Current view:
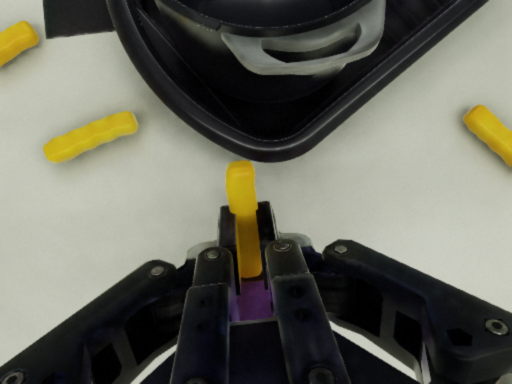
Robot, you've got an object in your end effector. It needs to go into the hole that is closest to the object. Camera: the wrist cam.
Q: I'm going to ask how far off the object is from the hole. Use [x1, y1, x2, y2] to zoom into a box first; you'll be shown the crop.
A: [210, 180, 340, 310]
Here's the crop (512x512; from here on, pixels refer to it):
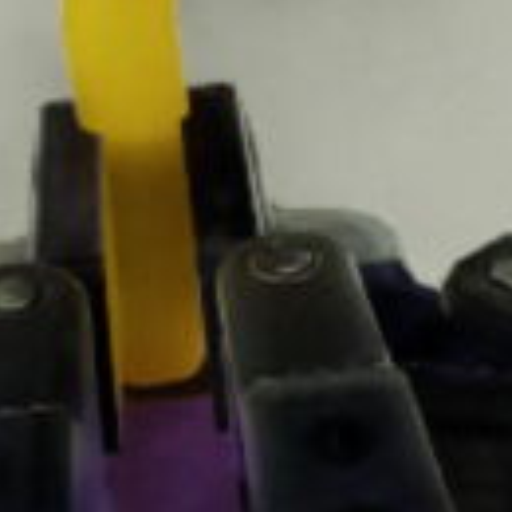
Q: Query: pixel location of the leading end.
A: (156, 365)
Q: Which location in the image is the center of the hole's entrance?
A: (170, 361)
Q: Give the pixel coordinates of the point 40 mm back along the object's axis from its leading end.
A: (125, 56)
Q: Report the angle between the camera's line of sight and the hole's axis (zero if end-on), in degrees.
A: 54.2 deg
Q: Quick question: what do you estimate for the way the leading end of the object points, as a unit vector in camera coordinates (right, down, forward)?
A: [0.07, 0.91, 0.42]
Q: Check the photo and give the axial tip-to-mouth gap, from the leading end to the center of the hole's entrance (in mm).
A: 2.8 mm
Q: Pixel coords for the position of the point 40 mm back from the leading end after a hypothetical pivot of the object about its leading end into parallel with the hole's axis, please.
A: (127, 56)
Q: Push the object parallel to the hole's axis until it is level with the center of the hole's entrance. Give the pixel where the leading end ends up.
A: (158, 385)
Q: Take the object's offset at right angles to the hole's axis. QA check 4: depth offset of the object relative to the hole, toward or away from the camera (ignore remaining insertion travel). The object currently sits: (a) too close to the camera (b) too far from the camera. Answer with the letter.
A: a
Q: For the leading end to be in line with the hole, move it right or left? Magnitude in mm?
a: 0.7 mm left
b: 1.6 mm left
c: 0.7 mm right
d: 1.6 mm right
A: d
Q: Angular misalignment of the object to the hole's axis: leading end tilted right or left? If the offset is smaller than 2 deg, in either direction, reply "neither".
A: neither
